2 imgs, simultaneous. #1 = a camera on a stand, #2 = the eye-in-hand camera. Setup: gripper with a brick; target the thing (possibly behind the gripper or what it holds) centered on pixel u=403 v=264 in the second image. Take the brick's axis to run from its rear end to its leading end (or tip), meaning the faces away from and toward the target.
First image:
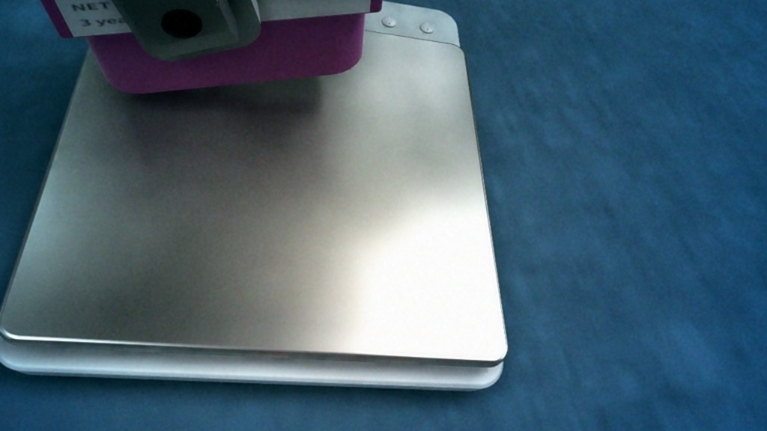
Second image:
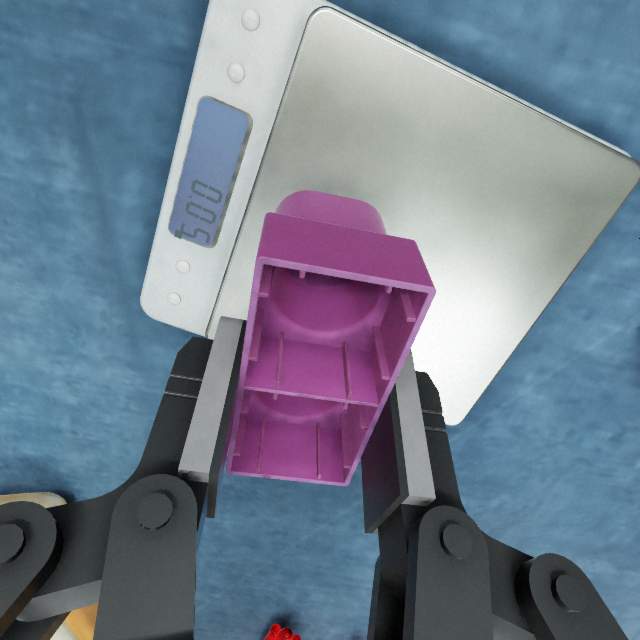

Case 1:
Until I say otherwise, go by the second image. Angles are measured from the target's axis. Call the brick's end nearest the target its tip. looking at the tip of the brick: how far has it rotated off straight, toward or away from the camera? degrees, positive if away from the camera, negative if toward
-10°
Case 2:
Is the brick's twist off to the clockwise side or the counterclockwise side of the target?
counterclockwise
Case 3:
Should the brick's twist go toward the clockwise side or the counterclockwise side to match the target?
clockwise
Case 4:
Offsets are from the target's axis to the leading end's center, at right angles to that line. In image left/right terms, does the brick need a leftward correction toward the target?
No
